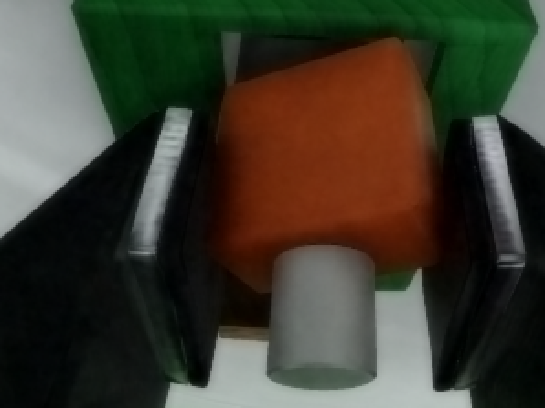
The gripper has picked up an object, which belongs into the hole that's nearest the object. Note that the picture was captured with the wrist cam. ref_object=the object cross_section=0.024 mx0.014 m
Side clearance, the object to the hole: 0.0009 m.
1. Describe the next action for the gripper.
Tilt the object's tail end 2.5° farther from the camera, pivoting on its leading end. Turn it 26.7° clockwise, as seen from its tail end. Then push it straight in.
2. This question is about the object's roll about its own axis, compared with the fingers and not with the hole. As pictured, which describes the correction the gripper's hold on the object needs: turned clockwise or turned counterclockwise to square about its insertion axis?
It needs to be turned clockwise.
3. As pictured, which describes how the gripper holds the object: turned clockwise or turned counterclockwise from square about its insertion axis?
It's held turned counterclockwise from square.
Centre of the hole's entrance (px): [326, 85]
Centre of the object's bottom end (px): [326, 89]
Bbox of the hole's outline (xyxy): [217, 34, 442, 127]
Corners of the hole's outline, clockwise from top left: [217, 34], [442, 44], [416, 127], [226, 120]
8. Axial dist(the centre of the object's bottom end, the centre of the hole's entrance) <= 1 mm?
Yes
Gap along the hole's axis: 0.6 mm
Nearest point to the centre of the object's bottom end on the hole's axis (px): [326, 89]
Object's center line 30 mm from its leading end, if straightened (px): [324, 324]
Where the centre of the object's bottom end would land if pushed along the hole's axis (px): [326, 85]
